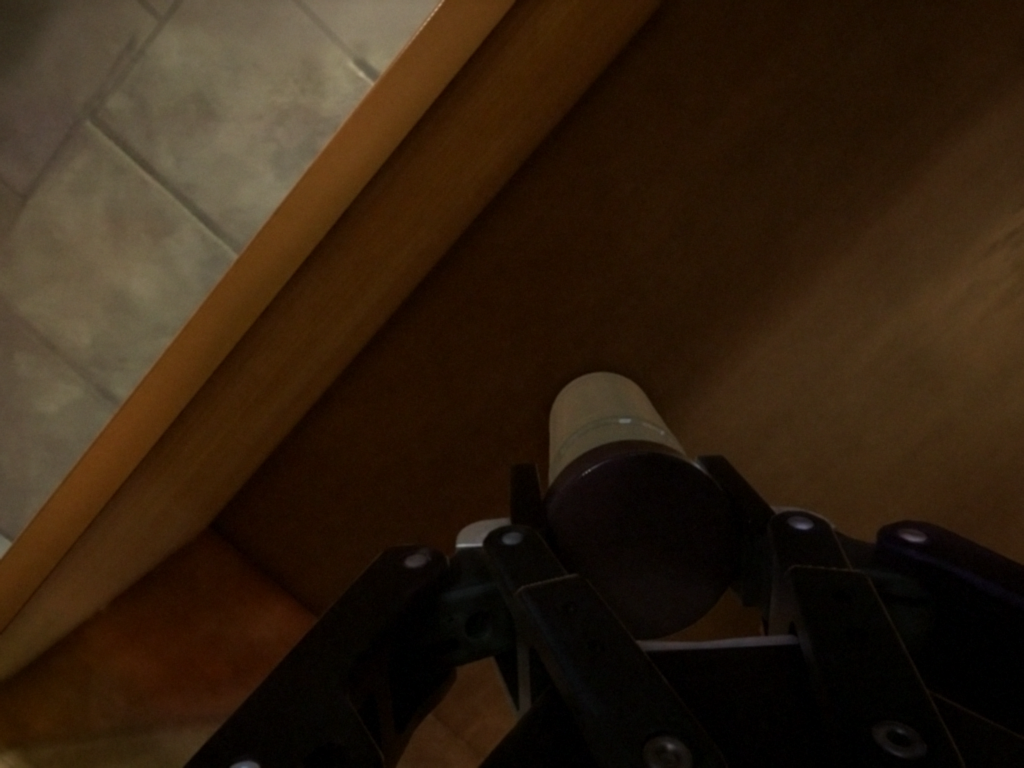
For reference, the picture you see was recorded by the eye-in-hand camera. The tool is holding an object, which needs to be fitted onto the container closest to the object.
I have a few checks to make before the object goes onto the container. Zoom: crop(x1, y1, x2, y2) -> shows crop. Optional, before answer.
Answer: crop(410, 320, 770, 680)
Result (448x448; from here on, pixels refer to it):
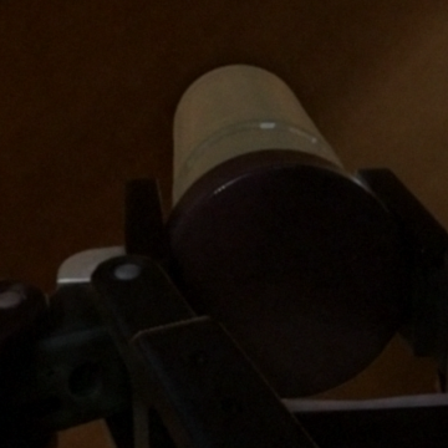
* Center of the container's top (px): [267, 225]
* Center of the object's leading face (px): [273, 260]
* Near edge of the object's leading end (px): [243, 152]
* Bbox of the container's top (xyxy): [179, 139, 357, 306]
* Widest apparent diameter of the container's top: 178 px
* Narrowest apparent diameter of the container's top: 163 px
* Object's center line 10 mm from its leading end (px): [284, 281]
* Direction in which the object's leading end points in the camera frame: [-0.02, -0.15, 0.99]
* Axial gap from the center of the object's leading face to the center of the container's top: 22.3 mm
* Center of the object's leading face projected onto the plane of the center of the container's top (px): [262, 218]
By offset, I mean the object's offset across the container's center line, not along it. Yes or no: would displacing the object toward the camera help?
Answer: No
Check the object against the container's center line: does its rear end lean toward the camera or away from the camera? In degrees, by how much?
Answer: Toward, 1 degree
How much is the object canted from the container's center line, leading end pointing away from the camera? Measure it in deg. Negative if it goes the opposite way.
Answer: 1
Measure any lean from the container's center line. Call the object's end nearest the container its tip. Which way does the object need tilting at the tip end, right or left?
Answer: Right
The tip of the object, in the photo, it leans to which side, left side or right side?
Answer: left
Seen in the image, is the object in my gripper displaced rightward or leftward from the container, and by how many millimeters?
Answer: Leftward, 0.7 mm
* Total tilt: 5 degrees
